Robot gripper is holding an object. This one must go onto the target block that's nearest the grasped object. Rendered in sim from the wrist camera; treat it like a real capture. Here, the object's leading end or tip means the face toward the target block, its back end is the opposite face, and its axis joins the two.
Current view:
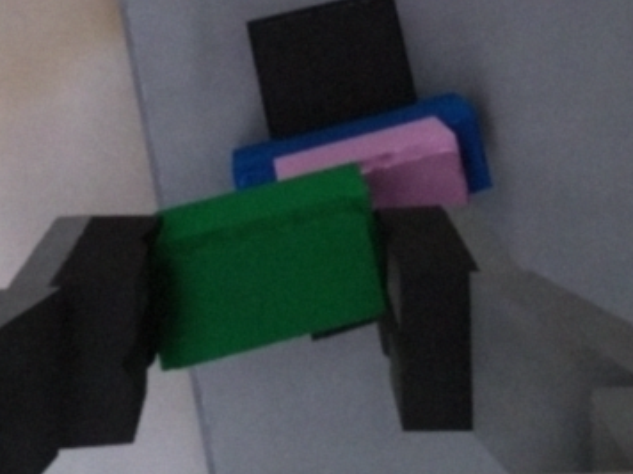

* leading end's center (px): [267, 239]
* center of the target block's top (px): [381, 210]
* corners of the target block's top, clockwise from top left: [286, 191], [455, 145], [474, 229], [303, 279]
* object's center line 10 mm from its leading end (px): [267, 282]
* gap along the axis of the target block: 6.6 mm
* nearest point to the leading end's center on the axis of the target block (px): [393, 232]
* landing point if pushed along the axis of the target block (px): [265, 216]
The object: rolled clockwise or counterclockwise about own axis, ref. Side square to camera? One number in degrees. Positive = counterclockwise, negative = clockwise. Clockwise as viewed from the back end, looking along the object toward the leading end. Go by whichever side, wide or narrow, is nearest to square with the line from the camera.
13
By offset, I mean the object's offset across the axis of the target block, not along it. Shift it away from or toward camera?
Away
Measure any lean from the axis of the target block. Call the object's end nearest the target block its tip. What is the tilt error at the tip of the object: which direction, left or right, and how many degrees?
Right, 4°
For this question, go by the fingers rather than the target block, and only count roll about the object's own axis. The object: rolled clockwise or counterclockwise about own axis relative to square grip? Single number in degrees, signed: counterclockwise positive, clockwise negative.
12
